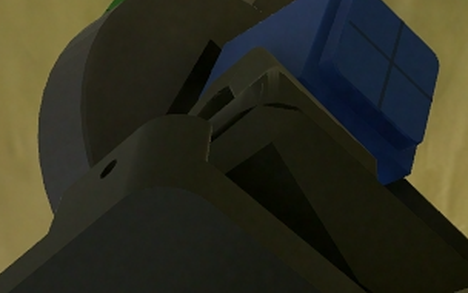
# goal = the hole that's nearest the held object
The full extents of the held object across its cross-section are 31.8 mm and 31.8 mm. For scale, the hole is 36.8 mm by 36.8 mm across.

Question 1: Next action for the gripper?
Turn the held object 4° clockwise, as seen from its back end. Then push it straight in.
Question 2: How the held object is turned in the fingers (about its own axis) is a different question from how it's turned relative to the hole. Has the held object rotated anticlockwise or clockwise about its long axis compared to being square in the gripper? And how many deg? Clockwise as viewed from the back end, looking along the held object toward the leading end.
1° anticlockwise
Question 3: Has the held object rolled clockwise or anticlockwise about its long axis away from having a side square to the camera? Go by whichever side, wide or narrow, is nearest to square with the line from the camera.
anticlockwise
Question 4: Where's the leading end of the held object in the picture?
(252, 134)
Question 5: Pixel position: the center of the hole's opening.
(236, 141)
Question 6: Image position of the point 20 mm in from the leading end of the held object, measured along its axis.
(312, 103)
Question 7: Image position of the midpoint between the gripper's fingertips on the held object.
(296, 118)
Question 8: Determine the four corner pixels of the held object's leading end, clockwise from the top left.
(224, 43), (317, 125), (282, 229), (176, 145)
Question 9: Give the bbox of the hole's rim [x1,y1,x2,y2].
[147, 38, 311, 251]
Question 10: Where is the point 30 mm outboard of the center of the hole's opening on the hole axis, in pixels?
(329, 94)
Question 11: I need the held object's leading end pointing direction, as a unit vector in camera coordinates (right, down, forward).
[-0.72, 0.39, 0.58]
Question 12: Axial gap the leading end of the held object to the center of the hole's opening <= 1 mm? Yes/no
no
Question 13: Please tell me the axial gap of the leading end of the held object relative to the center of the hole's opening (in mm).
6
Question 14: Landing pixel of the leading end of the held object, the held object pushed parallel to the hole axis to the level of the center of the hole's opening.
(236, 142)
